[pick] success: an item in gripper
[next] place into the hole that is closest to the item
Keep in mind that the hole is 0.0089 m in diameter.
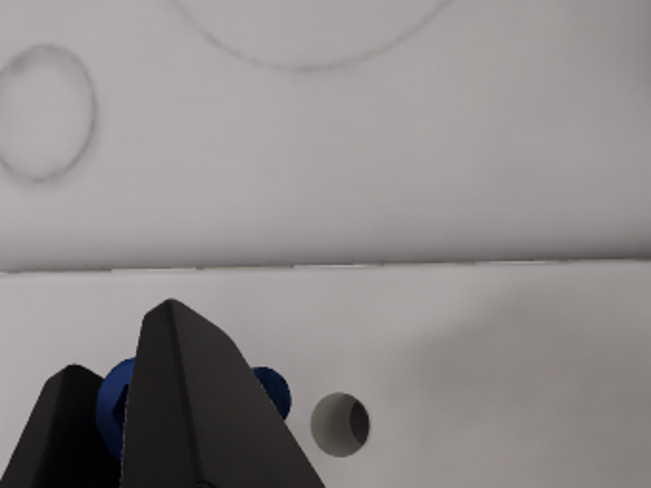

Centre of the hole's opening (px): (339, 424)
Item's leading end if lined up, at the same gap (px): (268, 433)
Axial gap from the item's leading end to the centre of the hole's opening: 22.1 mm
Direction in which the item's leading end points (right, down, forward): [0.53, -0.07, 0.84]
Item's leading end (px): (263, 398)
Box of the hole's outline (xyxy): [310, 393, 368, 456]
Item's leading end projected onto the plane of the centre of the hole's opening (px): (334, 393)
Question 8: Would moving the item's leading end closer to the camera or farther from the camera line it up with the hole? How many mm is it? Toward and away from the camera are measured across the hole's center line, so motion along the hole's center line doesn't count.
Closer, 0.3 mm
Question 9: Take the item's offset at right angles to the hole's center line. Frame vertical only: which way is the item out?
Toward the top
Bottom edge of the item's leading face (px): (267, 430)
